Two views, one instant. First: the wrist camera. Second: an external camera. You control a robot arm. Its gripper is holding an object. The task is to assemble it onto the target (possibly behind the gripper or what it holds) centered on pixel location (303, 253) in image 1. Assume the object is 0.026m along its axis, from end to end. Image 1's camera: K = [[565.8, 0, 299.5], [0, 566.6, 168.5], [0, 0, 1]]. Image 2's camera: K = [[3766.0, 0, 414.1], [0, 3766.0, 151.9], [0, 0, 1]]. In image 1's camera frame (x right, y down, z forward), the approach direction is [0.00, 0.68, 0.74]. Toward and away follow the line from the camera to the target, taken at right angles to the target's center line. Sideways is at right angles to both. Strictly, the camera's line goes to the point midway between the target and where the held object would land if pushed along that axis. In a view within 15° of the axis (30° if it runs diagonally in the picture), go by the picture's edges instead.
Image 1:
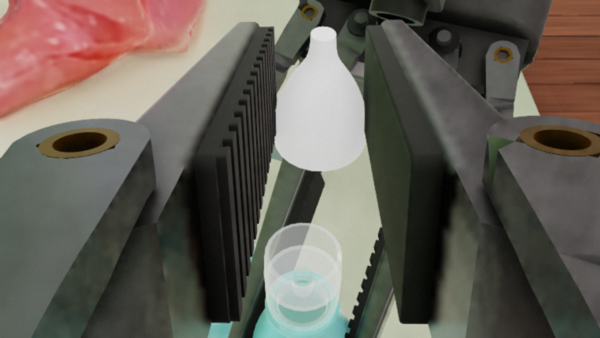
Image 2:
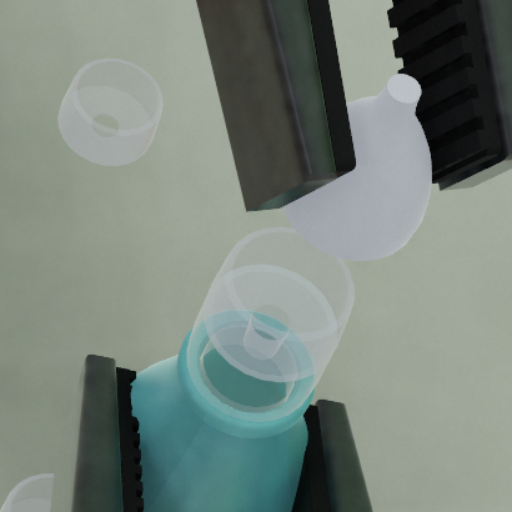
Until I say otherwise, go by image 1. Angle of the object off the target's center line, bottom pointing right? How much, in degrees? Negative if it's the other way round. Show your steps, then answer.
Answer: Bottom at [319, 137]
20 mm back along its center line: [322, 61]
If it were straight, that would be at [322, 60]
The difference has a component of 0.8 px right
At about 5.36 px/mm, that's 0.8 / 5.36 = 0.1 mm
Its rear end leans asin(0.1 / 20) = 0° that way
So: 0

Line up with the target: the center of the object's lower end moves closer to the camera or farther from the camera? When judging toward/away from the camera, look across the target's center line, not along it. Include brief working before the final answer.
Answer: Image 1: bottom at [319, 137], target at [303, 253]
Image 2: bottom at [348, 200], target at [290, 282]
Let g be the gap along the axis, d the offset away from image 1's camera, and s the offset to the right in image 1
s ≈ 3.3 mm
In image 1 it looks 24.2 mm out along the axis: 0.56 g + 0.83 d - 0.02 s = 24.2
In image 2 it looks 13.3 mm out along the axis: 0.59 g - 0.62 d - 0.52 s = 13.3
Solving: g = 32.9 mm, d = 7.1 mm
So: Closer

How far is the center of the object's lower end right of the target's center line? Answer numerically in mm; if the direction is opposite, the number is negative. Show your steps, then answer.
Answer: Bottom at [319, 137], target at [303, 253]
Gap along the axis ≈ 32.8 mm
Pushed straight on, it lands at [316, 229]
Its miss has a component of 13.1 px right
Scale that way ≈ 3.98 px/mm
Offset = 13.1 / 3.98 = 3.3 mm
So: 3.3

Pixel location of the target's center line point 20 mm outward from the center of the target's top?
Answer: [303, 201]

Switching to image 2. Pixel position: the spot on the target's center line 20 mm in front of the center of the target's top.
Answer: [329, 205]

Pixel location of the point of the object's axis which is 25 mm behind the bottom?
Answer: [401, 93]

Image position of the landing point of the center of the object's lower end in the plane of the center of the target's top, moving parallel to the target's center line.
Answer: [283, 327]
